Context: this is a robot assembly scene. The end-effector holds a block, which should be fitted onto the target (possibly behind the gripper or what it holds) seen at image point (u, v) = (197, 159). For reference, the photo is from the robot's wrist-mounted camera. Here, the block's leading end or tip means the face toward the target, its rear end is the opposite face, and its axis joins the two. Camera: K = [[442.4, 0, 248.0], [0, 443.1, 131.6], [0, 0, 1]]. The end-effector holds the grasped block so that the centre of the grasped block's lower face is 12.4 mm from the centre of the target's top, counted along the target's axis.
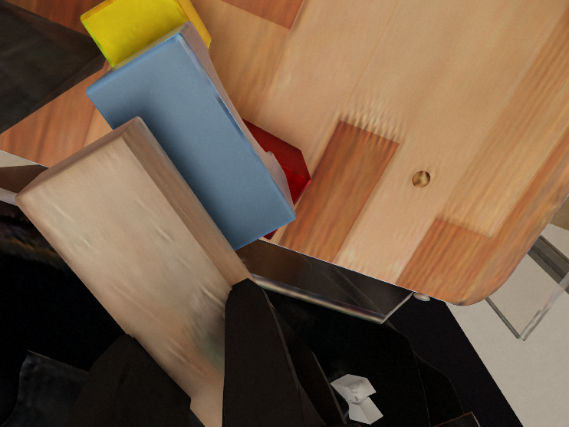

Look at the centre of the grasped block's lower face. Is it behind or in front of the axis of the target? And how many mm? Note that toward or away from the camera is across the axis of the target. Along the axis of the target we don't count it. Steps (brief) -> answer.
Leading end at (194, 281), target at (197, 159)
Gap along the axis ≈ 12.4 mm
Pushed straight on, it lands at (198, 252)
Its miss has a component of 91.9 px away from the viewer
Scale that way ≈ 3.15 px/mm
Offset = 91.9 / 3.15 = 29.2 mm
=> Behind, 29.2 mm
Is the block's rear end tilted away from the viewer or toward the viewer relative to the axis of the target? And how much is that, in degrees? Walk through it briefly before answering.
If it were straight, the block would be seen about 39° from end-on
It's seen about 39° from end-on
Its rear end leans 39 - 39 = 0°
=> 0 deg
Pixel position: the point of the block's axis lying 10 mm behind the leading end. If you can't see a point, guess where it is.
(188, 308)
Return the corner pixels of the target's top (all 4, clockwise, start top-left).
(80, 90), (179, 29), (299, 220), (211, 266)
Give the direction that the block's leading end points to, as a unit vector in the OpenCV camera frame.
[0.03, -0.33, 0.94]
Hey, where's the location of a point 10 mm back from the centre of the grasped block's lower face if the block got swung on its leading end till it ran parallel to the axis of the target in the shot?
(191, 308)
